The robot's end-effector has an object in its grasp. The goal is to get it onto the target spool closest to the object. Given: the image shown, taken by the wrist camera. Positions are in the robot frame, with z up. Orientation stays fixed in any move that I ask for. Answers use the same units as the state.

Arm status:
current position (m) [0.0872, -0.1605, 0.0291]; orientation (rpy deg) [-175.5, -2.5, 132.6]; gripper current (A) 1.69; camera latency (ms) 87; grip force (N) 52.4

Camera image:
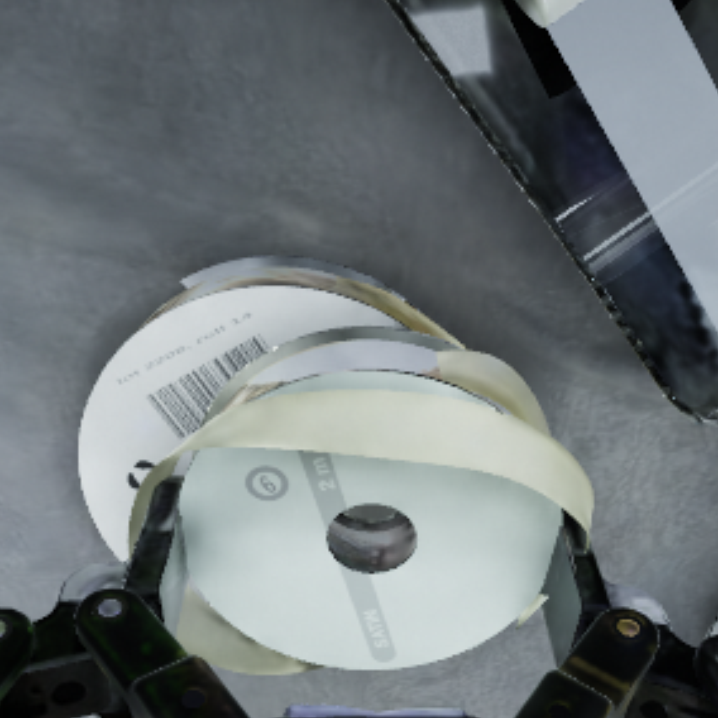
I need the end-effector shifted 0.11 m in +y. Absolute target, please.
[0.0872, -0.0505, 0.0291]
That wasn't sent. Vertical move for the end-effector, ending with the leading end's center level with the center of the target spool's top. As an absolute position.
[0.0872, -0.1605, 0.0183]
